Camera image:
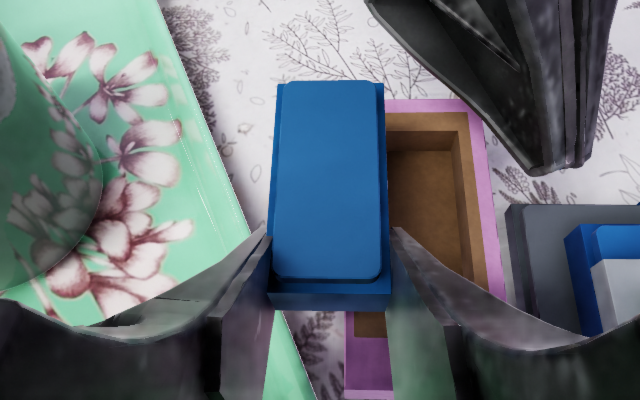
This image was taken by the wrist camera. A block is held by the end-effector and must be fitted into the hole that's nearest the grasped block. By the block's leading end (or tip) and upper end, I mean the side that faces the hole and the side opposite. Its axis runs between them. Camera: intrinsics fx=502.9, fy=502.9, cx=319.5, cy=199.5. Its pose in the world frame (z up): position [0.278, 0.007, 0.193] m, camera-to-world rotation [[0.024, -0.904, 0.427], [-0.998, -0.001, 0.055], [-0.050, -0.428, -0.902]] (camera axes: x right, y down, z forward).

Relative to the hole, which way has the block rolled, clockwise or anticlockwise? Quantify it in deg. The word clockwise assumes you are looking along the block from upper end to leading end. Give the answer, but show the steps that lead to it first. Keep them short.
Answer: Across its leading end, its midline runs from [278, 206] to [382, 207]
Matched to the hole, that would run from [278, 206] to [382, 207]
So it's rolled about 0°
=> 0°
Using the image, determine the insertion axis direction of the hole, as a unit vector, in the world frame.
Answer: [0.00, 0.00, -1.00]
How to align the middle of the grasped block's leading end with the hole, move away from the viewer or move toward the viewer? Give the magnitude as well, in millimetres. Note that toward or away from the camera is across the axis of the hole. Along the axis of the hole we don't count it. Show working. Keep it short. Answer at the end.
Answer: Leading end at [330, 207], hole at [416, 213]
Gap along the axis ≈ 15.7 mm
Pushed straight in, it lands at [331, 226]
Its miss has a component of 23.2 px toward the viewer
Scale that way ≈ 2.74 px/mm
Offset = 23.2 / 2.74 = 8.5 mm
=> 8.5 mm away
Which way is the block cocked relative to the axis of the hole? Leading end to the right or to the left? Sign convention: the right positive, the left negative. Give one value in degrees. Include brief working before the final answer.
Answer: Leading end at [330, 207]
20 mm back along its center line: [328, 176]
If it were straight, that would be at [328, 176]
The difference has a component of 0.4 px to the right
At about 3.68 px/mm, that's 0.4 / 3.68 = 0.1 mm
Its upper end leans asin(0.1 / 20) = 0° that way
=> 0
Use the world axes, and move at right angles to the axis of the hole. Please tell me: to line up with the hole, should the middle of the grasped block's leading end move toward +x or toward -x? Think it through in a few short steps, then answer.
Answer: Move to the right ≈ 27.4 mm, along [-0.13, -0.99, 0.00]
Move away from the viewer ≈ 8.5 mm, along [0.99, -0.13, 0.00]
x: 27.4 × -0.13 + 8.5 × 0.99 = 4.9 mm
=> +x
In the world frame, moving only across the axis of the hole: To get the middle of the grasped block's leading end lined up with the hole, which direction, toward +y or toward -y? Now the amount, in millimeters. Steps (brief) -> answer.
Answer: Move to the right ≈ 27.4 mm, along [-0.13, -0.99, 0.00]
Move away from the viewer ≈ 8.5 mm, along [0.99, -0.13, 0.00]
y: 27.4 × -0.99 + 8.5 × -0.13 = -28.2 mm
=> 28.2 mm -y
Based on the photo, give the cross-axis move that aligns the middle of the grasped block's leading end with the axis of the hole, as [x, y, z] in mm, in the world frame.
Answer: [4.8, -28.3, 0.0]
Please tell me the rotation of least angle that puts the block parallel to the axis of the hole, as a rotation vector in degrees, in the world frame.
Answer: [0, 0, 0]
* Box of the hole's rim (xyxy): [364, 130, 478, 312]
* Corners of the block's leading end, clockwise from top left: [284, 119], [379, 119], [385, 312], [271, 310]
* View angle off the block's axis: 24°
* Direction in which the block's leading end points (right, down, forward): [0.04, 0.42, 0.90]
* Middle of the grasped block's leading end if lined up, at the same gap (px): [422, 193]
